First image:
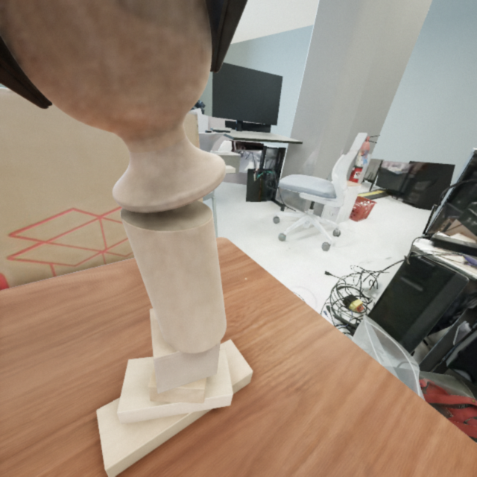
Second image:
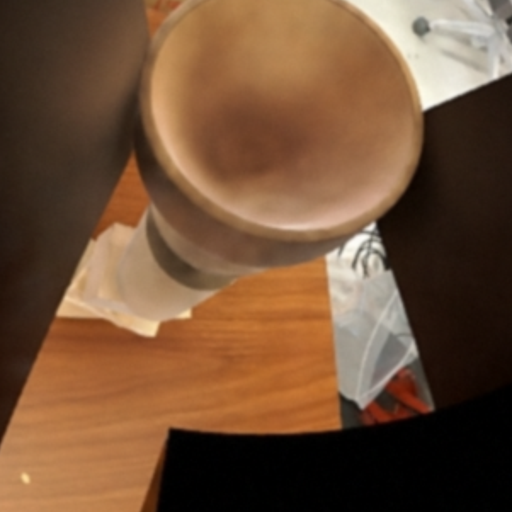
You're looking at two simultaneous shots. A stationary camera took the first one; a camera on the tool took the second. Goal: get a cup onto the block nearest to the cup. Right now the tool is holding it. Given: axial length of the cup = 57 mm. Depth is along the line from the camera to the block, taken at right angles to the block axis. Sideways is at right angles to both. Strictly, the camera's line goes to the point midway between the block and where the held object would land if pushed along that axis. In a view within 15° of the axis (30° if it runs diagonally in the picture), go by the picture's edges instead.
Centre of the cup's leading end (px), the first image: [173, 182]
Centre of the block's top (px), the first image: [169, 210]
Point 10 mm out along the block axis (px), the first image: [168, 182]
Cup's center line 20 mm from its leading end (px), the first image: [151, 126]
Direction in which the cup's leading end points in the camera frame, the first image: [0.15, 0.75, 0.64]
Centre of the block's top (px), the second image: [203, 230]
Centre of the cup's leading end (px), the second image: [231, 196]
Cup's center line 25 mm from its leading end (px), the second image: [250, 164]
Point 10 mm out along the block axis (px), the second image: [221, 222]
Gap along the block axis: 7 mm
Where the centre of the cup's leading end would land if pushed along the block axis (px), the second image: [217, 204]
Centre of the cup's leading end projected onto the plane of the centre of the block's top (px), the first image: [173, 201]
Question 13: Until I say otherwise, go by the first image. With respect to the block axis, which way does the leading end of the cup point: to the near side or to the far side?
Far side
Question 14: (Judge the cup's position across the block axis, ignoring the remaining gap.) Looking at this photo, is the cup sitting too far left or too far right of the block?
It's sitting too far right.
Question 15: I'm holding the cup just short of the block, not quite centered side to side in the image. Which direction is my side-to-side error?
Rightward.
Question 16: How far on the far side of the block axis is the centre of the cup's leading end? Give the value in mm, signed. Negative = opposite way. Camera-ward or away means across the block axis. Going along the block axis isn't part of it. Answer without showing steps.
+9
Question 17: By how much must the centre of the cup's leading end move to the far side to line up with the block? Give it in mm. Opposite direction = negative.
-9
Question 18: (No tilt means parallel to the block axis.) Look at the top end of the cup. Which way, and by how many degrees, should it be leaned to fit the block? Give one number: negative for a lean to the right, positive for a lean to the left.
-18°
